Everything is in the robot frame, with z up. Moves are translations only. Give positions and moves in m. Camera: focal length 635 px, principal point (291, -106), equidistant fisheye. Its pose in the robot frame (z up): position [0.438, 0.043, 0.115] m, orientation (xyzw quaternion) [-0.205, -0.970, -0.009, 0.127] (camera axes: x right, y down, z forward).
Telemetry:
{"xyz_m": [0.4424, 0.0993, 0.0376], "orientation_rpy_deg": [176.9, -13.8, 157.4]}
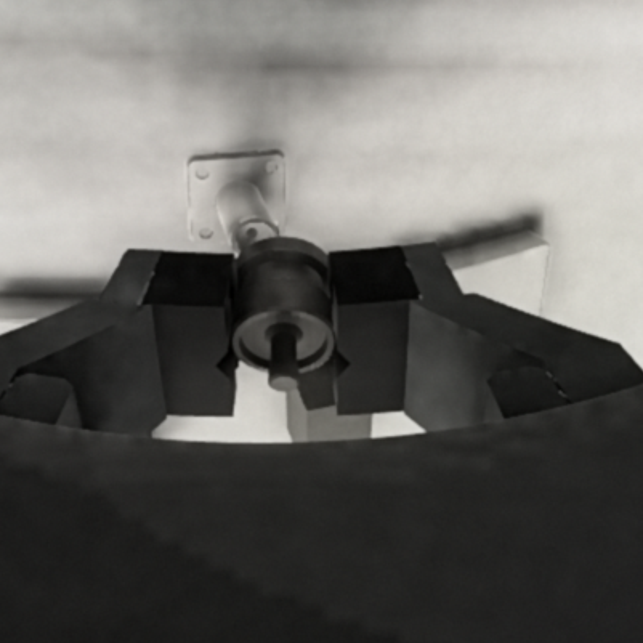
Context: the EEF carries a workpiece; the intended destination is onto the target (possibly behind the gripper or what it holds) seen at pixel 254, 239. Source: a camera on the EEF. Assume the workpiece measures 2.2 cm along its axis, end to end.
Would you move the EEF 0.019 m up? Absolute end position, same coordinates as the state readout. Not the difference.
[0.4424, 0.0993, 0.0566]
